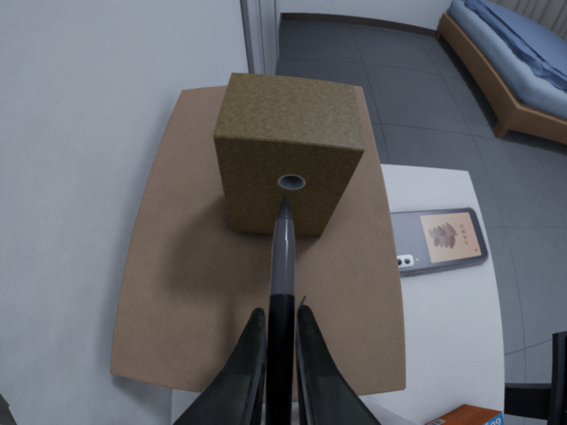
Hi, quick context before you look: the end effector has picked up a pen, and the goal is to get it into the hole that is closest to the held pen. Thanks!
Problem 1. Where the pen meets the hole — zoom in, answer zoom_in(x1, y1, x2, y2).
zoom_in(230, 150, 350, 270)
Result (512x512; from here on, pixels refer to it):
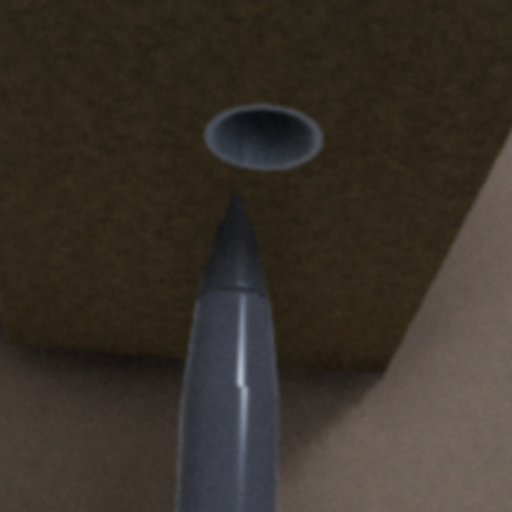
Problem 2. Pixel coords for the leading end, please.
(236, 194)
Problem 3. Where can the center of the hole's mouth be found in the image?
(263, 138)
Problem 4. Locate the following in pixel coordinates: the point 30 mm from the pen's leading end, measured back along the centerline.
(227, 483)
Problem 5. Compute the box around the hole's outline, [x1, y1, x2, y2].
[212, 109, 315, 166]
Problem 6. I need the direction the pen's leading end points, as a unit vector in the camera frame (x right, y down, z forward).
[0.03, -0.91, 0.42]
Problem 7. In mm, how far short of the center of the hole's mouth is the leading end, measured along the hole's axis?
4.3 mm
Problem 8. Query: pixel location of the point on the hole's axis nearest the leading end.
(262, 174)
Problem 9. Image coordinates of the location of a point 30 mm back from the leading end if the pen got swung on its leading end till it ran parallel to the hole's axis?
(220, 479)
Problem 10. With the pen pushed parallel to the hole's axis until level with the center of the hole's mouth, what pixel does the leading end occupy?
(238, 158)
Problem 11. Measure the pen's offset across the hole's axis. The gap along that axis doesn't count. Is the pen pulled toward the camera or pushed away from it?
pushed
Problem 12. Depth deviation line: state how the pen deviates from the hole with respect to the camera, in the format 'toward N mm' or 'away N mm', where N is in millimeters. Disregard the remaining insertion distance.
away 4.0 mm
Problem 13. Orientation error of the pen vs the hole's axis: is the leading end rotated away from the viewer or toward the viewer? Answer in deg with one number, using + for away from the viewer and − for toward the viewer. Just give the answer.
-2.6
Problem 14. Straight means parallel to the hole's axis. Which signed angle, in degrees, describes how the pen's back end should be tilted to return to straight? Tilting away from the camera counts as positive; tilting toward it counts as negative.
-2.6°
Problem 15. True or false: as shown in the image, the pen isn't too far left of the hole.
False
